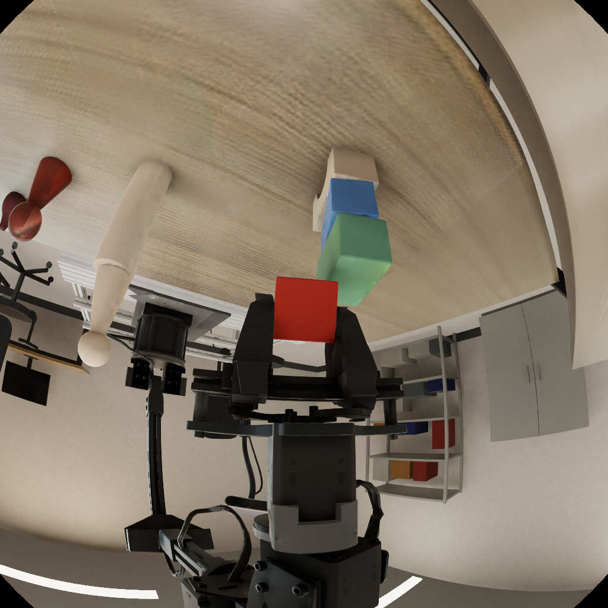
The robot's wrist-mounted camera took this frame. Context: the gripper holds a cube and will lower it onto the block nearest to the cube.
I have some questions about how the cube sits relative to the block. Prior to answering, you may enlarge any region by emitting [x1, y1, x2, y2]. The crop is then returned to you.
[140, 120, 450, 430]
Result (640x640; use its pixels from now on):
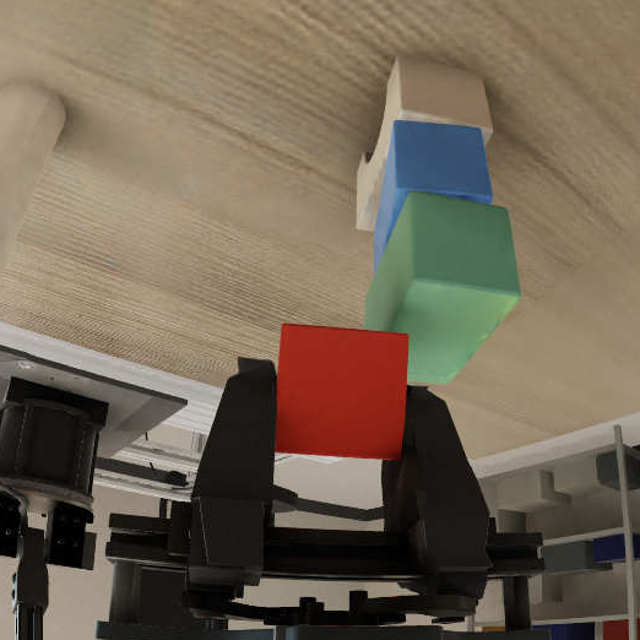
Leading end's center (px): (339, 339)
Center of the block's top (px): (434, 343)
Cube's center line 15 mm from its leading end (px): (335, 397)
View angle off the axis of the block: 63.2°
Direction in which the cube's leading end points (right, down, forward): [0.06, -0.99, 0.13]
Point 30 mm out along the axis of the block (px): (437, 445)
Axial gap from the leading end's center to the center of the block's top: 6.2 mm
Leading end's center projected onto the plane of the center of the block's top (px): (339, 318)
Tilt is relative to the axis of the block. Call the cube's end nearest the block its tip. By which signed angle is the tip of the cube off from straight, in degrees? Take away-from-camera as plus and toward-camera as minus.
-15.6°
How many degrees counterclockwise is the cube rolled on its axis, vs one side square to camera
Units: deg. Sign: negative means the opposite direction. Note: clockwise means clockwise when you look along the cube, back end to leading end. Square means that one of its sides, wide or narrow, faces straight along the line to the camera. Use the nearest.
-6.2
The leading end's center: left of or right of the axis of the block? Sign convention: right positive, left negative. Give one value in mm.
-25.5
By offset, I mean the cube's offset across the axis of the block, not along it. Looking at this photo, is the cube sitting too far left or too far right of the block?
It's sitting too far left.
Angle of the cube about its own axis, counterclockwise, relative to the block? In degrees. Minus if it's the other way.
2.1
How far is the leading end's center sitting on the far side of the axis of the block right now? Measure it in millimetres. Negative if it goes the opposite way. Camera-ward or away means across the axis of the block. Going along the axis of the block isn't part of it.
-14.5
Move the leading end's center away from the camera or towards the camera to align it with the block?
Away
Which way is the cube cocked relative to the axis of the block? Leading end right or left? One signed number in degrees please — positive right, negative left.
3.1
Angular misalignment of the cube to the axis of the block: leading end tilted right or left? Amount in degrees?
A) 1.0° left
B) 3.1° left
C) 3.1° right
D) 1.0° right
C
